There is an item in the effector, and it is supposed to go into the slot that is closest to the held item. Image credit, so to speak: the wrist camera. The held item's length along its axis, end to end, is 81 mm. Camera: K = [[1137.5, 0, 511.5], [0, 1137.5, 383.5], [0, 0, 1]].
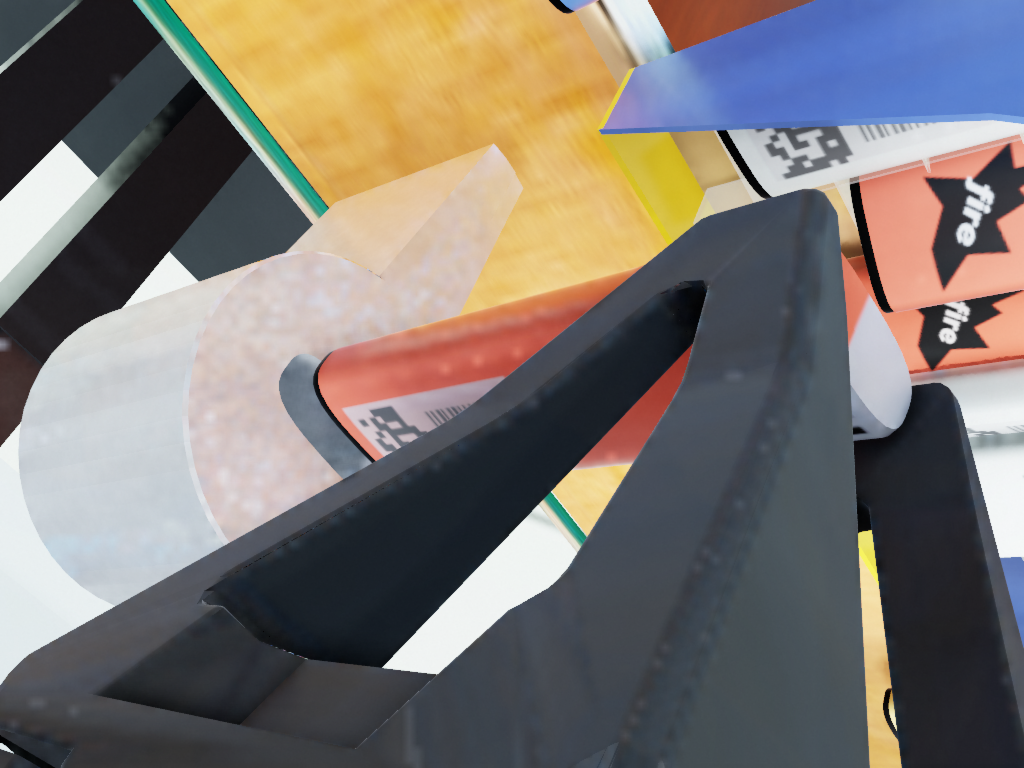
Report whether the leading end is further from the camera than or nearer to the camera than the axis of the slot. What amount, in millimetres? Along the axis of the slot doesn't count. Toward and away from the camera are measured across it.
further, 0.6 mm
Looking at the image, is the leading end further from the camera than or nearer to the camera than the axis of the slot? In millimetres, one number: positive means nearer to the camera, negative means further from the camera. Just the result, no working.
-0.6
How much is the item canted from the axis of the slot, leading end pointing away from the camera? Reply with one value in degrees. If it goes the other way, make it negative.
7.6
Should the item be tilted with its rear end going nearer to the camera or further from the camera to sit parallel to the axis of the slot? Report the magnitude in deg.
further, 7.6°
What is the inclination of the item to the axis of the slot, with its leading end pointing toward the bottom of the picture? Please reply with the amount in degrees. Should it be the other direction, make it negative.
-0.1
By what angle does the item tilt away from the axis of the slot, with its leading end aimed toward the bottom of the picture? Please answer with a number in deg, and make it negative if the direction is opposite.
-0.1
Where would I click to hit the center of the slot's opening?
x=339, y=425
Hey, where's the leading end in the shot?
x=373, y=419
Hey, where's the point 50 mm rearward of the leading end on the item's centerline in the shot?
x=623, y=373
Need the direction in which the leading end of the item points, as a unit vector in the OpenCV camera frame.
[-0.67, 0.13, 0.73]
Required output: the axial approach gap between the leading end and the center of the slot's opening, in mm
7.2 mm
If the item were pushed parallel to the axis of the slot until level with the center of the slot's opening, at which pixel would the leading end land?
x=341, y=425
